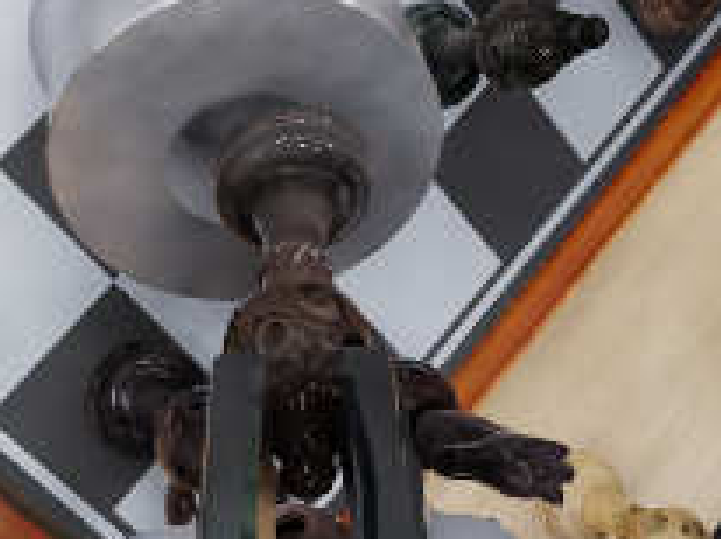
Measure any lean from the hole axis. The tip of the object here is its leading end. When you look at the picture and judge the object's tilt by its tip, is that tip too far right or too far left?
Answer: The tip is too far right.
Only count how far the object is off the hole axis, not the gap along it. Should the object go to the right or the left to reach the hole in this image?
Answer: The left
